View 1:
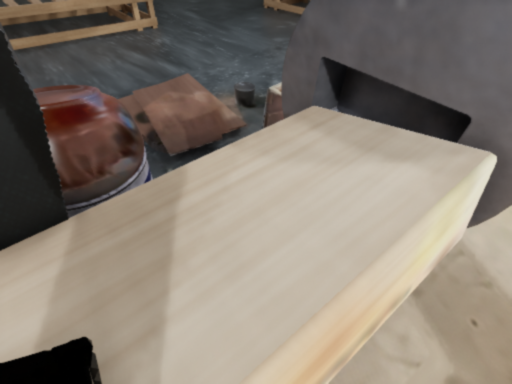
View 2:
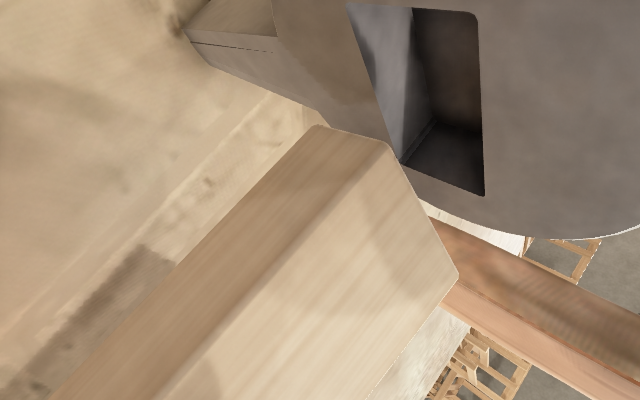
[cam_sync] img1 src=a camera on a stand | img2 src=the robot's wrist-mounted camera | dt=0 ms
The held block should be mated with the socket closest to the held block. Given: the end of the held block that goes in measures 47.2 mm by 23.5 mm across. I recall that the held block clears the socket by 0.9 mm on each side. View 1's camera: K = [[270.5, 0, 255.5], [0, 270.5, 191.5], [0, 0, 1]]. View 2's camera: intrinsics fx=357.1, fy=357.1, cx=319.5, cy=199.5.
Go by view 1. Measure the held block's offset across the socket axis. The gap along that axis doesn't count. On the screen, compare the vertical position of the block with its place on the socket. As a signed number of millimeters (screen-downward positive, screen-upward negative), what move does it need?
-12.1 mm

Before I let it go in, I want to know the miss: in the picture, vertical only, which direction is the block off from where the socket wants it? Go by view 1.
Down

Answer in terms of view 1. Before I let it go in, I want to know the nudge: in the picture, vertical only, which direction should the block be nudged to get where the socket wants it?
Up

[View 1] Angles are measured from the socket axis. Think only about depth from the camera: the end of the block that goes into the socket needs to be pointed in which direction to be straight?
Away from the camera

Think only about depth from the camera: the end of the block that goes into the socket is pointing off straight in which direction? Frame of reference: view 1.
Toward the camera

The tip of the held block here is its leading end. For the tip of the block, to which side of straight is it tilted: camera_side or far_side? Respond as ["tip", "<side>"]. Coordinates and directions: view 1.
["tip", "camera_side"]

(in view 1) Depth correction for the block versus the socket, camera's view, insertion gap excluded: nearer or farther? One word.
farther

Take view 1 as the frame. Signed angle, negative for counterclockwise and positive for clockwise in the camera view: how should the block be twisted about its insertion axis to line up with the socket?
13°

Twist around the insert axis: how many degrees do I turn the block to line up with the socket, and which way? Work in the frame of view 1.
13°, clockwise

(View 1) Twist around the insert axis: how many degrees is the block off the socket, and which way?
13°, counterclockwise
